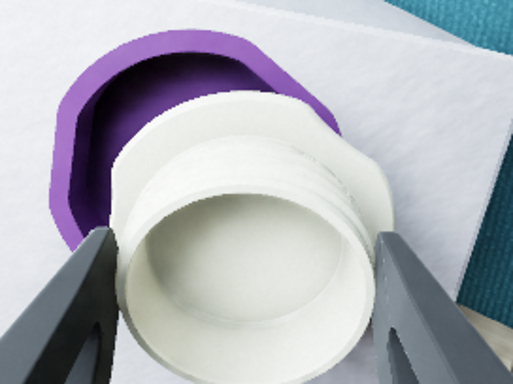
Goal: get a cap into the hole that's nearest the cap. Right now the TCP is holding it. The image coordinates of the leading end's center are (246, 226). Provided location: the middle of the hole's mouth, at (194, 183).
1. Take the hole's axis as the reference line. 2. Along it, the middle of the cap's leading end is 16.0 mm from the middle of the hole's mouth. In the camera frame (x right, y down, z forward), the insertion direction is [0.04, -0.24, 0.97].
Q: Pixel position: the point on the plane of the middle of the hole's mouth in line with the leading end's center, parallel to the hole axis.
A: (247, 197)
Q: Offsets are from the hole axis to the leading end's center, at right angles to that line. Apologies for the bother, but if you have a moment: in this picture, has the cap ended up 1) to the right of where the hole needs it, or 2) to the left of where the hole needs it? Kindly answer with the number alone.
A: 1
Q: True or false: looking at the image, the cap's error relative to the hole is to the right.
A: True
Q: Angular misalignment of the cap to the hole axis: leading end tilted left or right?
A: left
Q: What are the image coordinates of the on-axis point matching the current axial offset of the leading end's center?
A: (184, 210)
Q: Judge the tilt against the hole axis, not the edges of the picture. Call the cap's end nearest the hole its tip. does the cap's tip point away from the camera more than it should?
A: no
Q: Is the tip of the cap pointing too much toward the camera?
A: Yes
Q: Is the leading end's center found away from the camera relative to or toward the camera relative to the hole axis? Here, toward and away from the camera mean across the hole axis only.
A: away
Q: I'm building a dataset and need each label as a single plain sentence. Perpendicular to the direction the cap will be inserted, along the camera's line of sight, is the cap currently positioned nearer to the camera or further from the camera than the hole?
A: It is positioned further from the camera.
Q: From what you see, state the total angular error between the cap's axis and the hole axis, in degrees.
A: 7°
